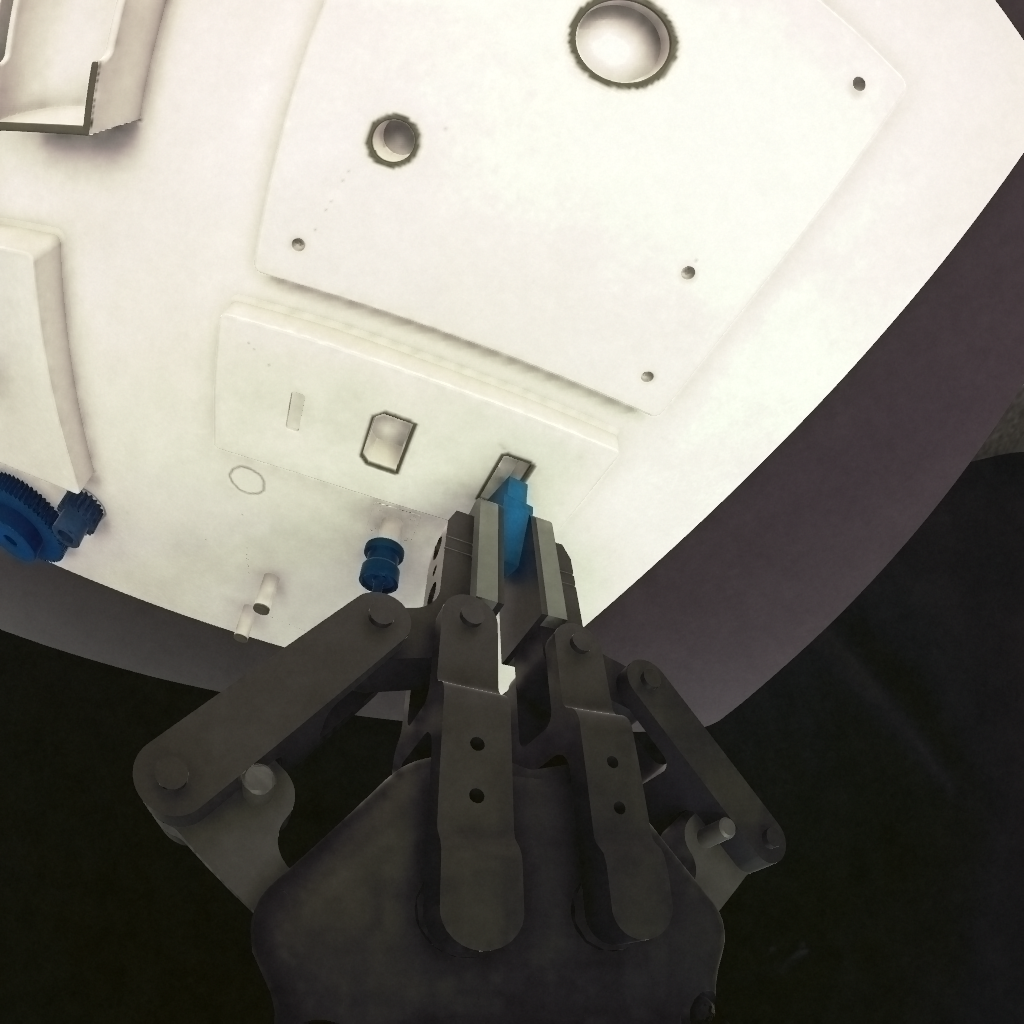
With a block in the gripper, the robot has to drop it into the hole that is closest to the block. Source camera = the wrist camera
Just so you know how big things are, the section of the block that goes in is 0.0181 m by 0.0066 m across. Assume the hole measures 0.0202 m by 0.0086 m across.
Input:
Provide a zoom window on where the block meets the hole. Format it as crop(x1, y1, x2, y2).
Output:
crop(450, 430, 560, 540)
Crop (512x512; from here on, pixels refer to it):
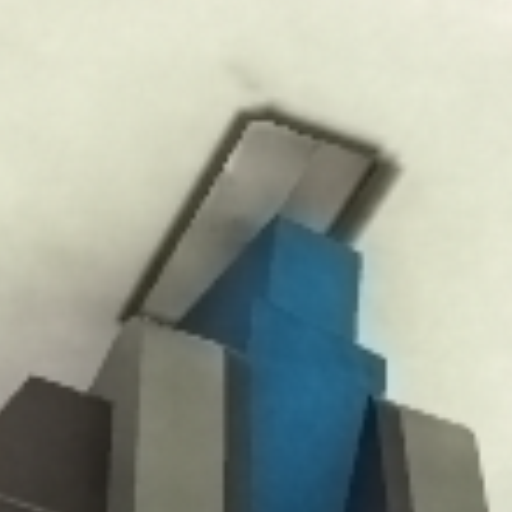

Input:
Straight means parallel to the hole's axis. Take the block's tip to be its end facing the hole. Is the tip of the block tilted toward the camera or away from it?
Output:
toward

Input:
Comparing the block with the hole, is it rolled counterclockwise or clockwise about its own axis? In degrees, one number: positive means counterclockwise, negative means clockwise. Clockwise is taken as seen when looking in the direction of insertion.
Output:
-7

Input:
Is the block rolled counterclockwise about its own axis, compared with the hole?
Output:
No

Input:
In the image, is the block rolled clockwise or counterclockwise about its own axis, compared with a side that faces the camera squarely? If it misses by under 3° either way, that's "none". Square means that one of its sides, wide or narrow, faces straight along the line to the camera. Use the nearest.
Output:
Clockwise

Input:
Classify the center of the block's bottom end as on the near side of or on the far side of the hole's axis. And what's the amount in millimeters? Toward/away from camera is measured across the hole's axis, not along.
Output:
2.2 mm to the far side

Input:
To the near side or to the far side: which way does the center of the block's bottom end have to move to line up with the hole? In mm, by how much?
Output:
2.2 mm to the near side

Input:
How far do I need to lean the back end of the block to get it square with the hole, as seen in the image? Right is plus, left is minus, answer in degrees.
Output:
3°

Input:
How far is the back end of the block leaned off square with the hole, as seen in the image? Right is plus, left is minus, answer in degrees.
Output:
-3°
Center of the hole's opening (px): (252, 245)
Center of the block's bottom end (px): (248, 308)
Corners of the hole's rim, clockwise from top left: (253, 118), (379, 162), (251, 359), (133, 323)
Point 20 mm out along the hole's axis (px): (239, 486)
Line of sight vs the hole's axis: 45°
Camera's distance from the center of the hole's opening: 15.5 cm
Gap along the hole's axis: 3.5 mm
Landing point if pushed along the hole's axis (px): (250, 269)
